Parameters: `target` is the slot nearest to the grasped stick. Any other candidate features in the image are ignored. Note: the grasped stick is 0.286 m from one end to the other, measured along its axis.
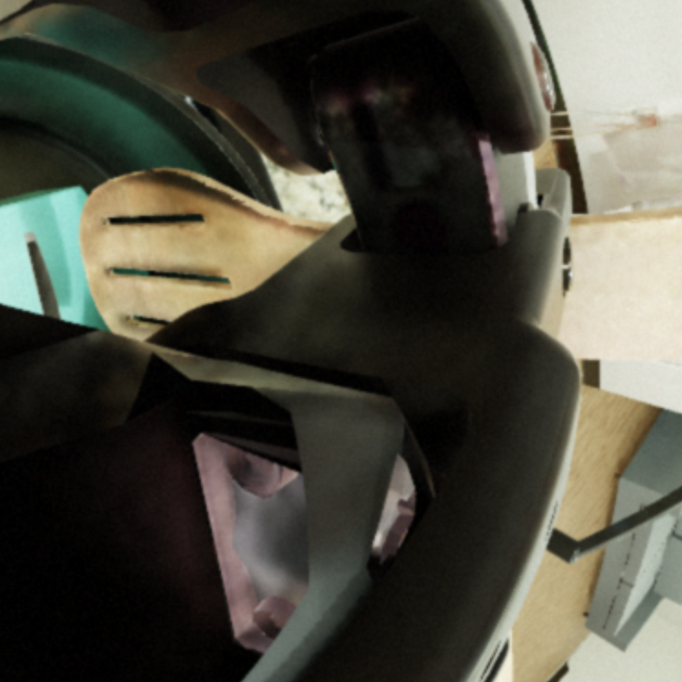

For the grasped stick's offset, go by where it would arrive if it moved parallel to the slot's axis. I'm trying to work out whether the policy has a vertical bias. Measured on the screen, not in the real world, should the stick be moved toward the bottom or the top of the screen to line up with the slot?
Bottom
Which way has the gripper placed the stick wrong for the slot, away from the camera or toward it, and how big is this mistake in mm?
Away from the camera, 3 mm.
